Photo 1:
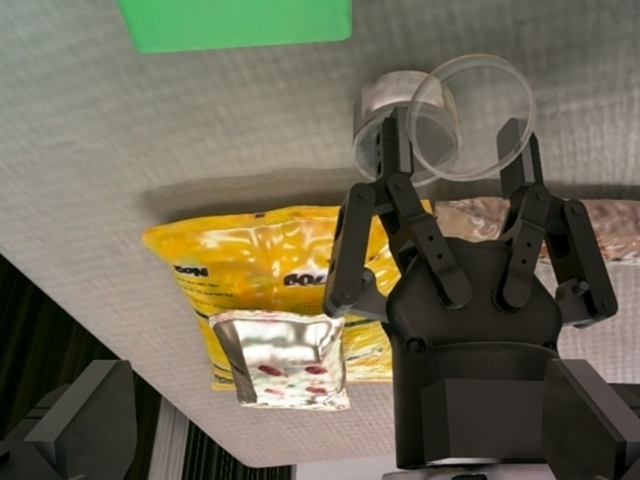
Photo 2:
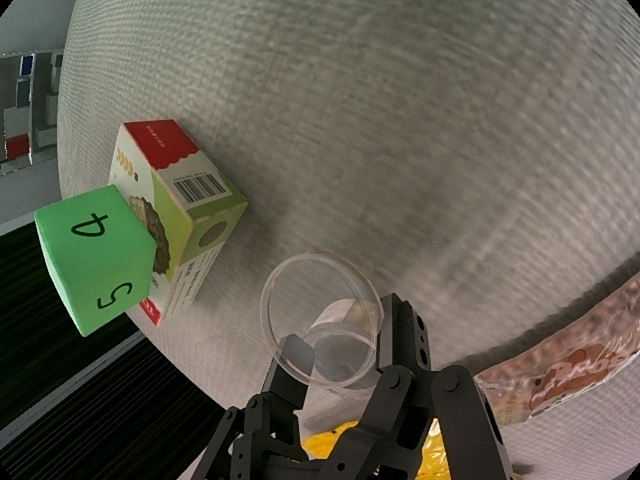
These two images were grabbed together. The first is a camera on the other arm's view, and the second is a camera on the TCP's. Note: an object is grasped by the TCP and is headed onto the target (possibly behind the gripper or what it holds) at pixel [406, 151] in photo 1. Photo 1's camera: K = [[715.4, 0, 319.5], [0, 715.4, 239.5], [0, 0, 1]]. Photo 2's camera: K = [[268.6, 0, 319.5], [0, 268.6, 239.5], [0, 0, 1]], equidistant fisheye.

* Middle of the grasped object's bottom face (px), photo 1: x=469, y=117
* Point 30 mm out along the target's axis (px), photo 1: x=410, y=193
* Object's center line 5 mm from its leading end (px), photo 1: x=472, y=121
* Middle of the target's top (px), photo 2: x=342, y=368
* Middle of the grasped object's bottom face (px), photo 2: x=319, y=321
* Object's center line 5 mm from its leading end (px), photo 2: x=312, y=323
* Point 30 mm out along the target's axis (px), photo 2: x=320, y=408
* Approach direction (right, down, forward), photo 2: [0.42, -0.35, 0.84]
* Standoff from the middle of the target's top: 12.1 mm
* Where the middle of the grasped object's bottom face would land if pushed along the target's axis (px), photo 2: x=329, y=306
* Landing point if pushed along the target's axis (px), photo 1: x=466, y=101
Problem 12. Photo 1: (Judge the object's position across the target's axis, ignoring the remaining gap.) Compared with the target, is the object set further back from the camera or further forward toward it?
Further forward
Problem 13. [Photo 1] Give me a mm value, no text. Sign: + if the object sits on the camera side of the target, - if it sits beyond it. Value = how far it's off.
28.8
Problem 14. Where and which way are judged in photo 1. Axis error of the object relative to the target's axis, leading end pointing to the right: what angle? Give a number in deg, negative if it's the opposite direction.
-12
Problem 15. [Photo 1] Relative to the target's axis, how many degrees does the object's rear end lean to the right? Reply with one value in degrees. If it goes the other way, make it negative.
12
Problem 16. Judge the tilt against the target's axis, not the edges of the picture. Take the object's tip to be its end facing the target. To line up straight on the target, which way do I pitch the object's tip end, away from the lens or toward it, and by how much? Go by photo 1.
Toward the lens, 19°
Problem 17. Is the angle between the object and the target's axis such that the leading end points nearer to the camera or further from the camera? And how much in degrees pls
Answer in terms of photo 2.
16 deg further
